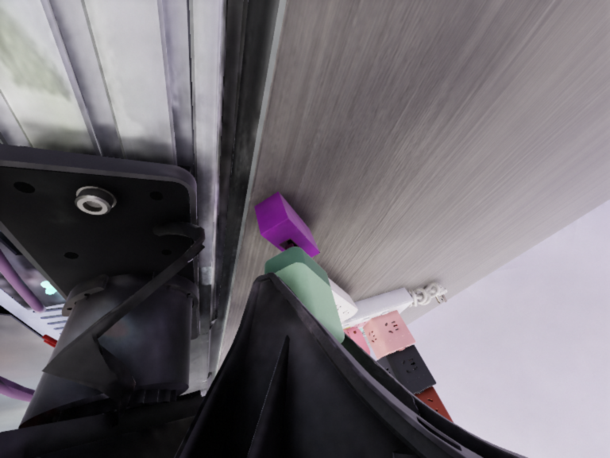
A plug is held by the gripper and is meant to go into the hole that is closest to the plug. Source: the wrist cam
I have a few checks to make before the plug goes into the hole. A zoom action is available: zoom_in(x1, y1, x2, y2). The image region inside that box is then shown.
zoom_in(240, 210, 340, 310)
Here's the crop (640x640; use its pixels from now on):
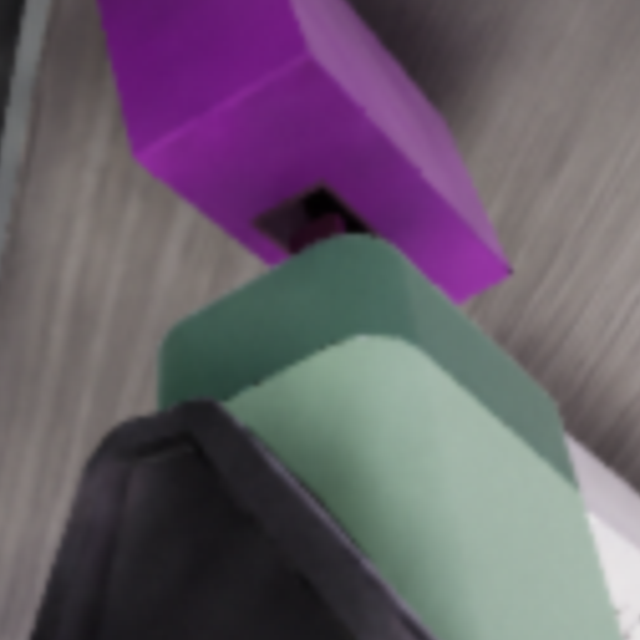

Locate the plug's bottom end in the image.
(347, 255)

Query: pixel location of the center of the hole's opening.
(326, 237)

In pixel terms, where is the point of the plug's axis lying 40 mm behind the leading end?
(401, 589)

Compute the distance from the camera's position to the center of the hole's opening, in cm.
14.7 cm

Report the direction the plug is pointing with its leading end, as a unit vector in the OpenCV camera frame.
[-0.16, -0.66, 0.74]

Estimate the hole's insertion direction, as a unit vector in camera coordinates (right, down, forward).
[-0.30, -0.71, 0.63]

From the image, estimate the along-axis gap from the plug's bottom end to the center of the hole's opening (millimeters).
3 mm

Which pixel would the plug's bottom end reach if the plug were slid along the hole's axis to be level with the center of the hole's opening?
(339, 232)

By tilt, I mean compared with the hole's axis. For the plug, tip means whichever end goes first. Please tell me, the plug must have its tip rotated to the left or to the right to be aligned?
To the left.

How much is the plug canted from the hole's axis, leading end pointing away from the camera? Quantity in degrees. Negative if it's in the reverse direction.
8

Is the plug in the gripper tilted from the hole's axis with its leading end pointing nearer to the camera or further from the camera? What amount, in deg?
further, 8°

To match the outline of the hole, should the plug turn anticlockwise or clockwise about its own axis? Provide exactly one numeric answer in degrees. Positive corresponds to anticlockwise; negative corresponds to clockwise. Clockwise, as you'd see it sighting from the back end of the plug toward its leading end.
-4
